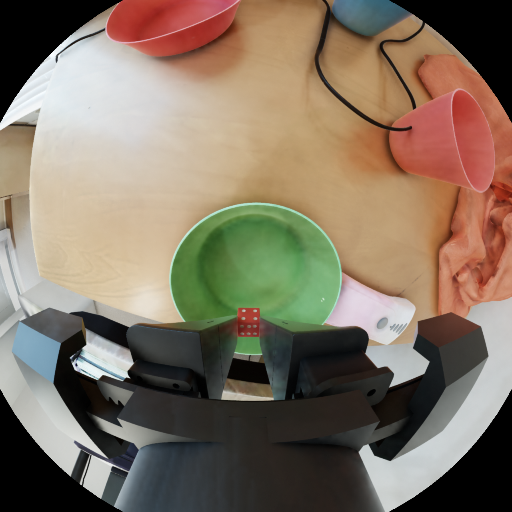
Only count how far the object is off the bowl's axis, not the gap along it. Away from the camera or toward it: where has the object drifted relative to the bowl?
Away from it
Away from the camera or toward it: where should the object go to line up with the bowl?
Toward it
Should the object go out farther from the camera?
No
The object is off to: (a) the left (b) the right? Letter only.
a
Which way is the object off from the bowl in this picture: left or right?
left
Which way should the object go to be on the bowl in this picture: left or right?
right
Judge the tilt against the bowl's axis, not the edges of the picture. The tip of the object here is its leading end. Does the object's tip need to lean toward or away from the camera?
It needs to lean away from the camera.
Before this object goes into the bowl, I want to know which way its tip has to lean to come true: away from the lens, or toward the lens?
Away from the lens
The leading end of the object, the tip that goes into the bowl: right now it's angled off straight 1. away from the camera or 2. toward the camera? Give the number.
2
